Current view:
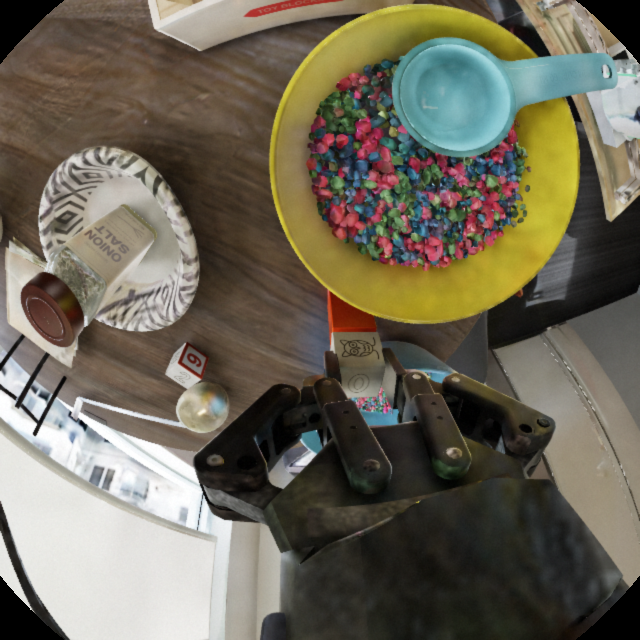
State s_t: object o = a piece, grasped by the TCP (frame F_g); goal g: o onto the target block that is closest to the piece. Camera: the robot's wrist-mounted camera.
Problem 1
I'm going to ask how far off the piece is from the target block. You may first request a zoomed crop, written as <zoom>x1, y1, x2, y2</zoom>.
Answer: <zoom>310, 300, 410, 400</zoom>
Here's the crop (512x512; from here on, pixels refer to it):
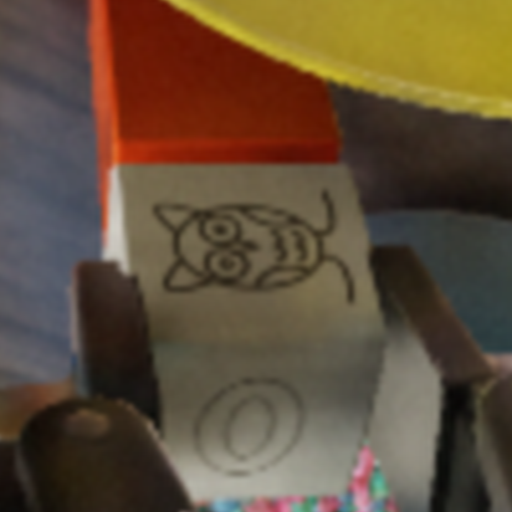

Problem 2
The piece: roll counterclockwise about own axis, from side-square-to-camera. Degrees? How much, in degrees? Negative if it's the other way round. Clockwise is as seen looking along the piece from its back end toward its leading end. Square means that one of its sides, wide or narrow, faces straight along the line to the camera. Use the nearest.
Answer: -13

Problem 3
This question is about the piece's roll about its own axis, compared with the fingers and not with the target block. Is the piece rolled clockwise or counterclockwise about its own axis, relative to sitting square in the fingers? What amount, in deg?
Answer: 2° clockwise

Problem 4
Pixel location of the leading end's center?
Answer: (218, 246)

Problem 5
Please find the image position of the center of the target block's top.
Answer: (221, 226)

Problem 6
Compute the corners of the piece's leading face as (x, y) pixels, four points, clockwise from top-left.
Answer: (111, 160), (349, 159), (312, 321), (97, 325)

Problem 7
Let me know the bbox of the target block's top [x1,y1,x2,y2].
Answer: [106, 140, 345, 305]

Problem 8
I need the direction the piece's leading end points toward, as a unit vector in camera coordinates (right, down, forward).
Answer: [-0.04, -0.63, 0.77]

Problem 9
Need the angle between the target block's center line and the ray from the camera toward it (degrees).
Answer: 45

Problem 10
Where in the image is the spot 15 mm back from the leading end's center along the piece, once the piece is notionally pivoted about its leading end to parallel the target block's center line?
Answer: (231, 333)

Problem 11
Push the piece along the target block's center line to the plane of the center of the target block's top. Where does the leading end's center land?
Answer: (217, 237)
